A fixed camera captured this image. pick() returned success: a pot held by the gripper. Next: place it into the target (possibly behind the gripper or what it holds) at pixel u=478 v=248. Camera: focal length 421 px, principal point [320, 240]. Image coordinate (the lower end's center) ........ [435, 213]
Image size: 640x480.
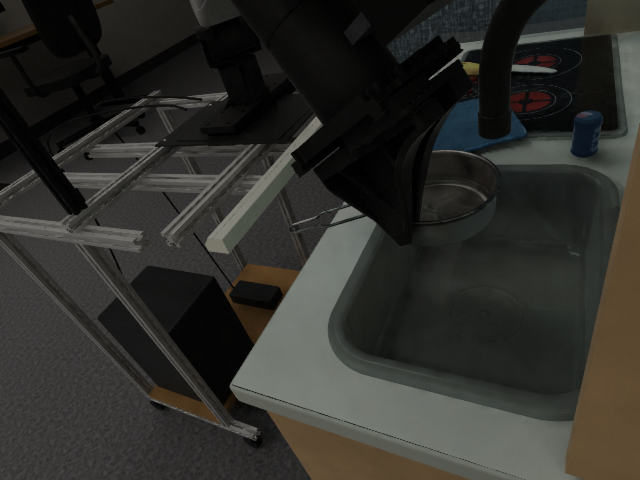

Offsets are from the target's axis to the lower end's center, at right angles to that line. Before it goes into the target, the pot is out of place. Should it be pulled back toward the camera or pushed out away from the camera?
Pulled back
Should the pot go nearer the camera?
Yes
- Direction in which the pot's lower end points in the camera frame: [0.26, 0.76, 0.60]
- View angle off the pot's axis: 53 degrees
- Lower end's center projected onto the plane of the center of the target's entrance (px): [437, 229]
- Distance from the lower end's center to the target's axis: 40.8 mm
